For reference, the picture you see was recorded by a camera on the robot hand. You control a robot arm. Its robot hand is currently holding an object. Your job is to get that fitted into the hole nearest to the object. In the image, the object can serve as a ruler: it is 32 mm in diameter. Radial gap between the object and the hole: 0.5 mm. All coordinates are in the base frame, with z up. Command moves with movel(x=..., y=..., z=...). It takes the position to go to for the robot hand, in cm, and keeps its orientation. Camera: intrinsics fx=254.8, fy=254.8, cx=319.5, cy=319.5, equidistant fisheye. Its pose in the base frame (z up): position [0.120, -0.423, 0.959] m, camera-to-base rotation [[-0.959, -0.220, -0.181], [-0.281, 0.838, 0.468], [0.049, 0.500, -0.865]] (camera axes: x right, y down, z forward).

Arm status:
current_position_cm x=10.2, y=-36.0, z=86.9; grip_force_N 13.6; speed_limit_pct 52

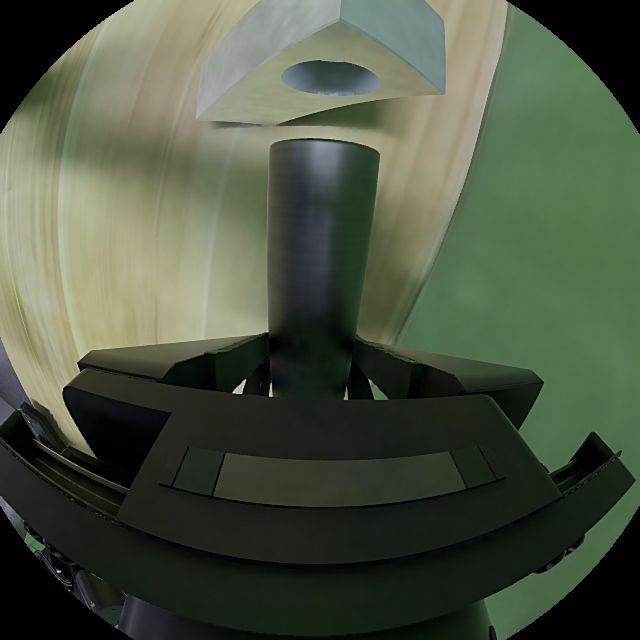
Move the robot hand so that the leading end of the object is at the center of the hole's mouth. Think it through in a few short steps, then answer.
Now at x=10.2, y=-36.0, z=86.9
Move by x=0.5, y=-2.7, z=-1.1
x: 10.2 + 0.5 = 10.7
y: -36.0 - 2.7 = -38.7
z: 86.9 - 1.1 = 85.8
=> movel(x=10.7, y=-38.7, z=85.8)

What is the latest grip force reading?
13.6 N

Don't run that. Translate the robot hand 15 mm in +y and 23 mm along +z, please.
movel(x=10.2, y=-34.5, z=89.2)
